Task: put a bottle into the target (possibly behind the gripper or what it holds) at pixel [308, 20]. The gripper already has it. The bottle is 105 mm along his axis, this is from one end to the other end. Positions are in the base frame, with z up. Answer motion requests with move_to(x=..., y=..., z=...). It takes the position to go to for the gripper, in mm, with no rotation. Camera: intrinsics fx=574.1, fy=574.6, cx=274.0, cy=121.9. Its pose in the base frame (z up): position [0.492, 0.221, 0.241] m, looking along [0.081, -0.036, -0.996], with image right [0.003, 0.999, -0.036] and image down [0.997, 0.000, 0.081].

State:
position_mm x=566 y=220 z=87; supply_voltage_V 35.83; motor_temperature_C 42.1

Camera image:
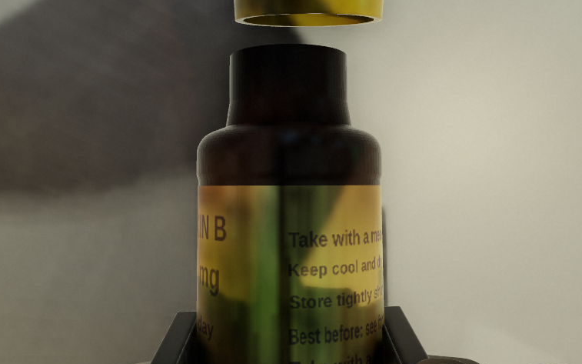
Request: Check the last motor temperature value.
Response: 42.1 C
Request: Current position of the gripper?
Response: x=566 y=220 z=87
